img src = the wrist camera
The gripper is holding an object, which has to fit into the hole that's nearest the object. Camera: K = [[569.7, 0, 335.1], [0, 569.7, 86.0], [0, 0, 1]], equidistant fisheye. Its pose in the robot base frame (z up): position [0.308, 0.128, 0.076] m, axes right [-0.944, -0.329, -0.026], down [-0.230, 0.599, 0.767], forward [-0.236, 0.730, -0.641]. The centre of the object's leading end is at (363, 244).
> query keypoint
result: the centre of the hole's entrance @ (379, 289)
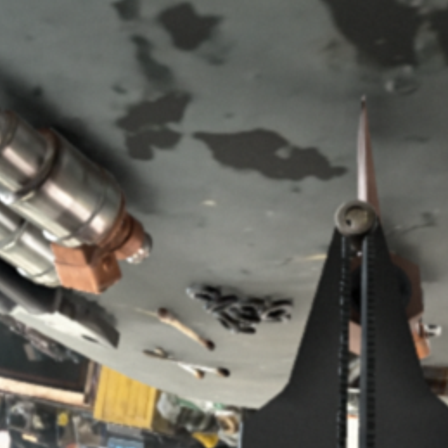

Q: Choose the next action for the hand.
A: Tilt the object's tail end 7° to the right and 10° away from the viewer, pivoting on its leading end. Shift the object 4 mm to the right and 7 mm toward the viewer. Then guide it straight in.

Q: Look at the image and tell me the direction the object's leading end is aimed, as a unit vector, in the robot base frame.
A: [-0.43, 0.89, -0.13]

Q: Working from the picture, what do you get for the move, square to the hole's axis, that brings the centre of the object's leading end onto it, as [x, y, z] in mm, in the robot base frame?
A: [-2.7, -0.8, 7.9]

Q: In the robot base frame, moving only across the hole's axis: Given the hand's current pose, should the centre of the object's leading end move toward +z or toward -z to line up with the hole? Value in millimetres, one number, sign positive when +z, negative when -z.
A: +8

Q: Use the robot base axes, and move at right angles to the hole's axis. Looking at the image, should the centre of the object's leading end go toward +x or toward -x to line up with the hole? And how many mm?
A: 3 mm -x

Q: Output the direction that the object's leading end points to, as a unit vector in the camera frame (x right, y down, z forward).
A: [0.12, 0.53, 0.84]

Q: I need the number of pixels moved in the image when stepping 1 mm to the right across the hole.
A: 5.9

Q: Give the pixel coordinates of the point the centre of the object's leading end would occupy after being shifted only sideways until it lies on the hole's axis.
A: (379, 287)

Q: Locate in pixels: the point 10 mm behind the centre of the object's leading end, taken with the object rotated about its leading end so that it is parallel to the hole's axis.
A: (368, 219)

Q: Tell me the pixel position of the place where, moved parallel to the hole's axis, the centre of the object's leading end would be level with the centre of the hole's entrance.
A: (362, 247)
